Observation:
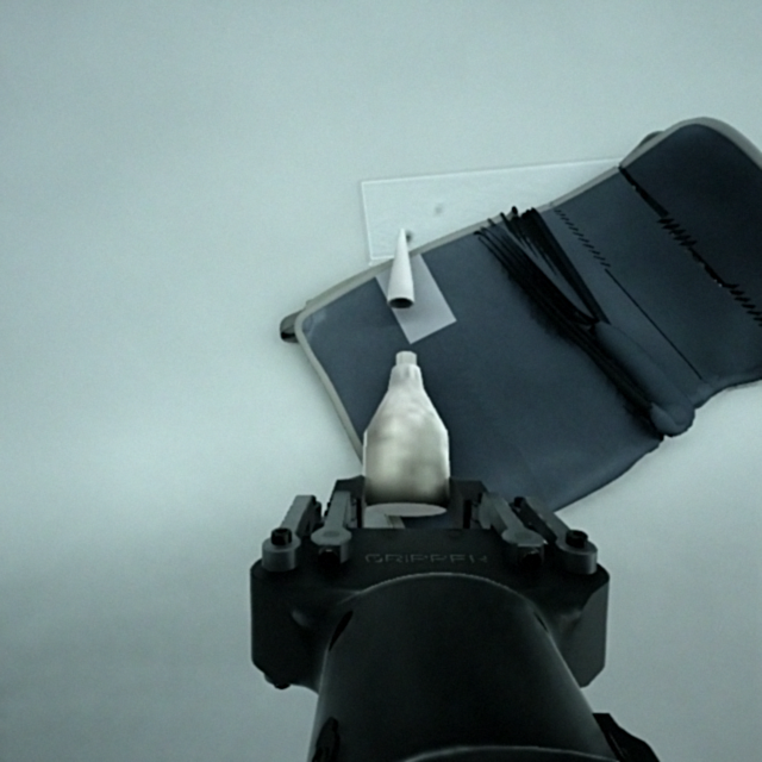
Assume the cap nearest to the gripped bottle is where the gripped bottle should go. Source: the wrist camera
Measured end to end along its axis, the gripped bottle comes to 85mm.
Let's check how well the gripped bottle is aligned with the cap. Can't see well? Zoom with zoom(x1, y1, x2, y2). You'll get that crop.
zoom(340, 250, 530, 440)
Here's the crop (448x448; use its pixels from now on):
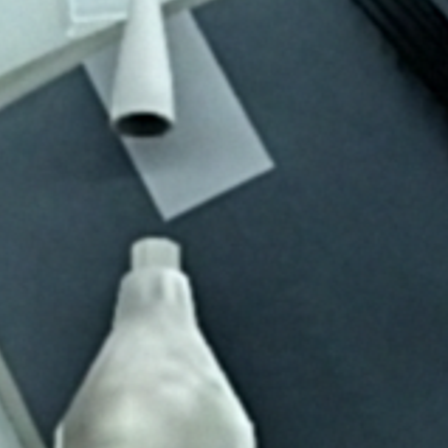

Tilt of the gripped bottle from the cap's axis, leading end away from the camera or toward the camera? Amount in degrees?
away, 8.3°

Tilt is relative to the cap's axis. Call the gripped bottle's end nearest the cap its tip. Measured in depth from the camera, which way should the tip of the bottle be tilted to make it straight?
Toward the camera

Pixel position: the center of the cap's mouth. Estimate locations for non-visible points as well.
(142, 126)

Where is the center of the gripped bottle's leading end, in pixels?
(155, 249)

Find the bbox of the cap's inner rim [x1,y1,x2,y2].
[116, 113, 169, 138]

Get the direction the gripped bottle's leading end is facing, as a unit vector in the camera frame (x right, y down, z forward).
[0.03, -0.90, 0.43]

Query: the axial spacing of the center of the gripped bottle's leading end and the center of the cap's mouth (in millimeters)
33.1 mm

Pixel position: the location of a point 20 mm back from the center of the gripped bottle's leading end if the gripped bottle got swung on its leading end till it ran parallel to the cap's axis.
(154, 329)

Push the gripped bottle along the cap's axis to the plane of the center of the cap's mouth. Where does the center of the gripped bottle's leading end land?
(156, 125)

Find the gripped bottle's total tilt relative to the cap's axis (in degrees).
8.3°
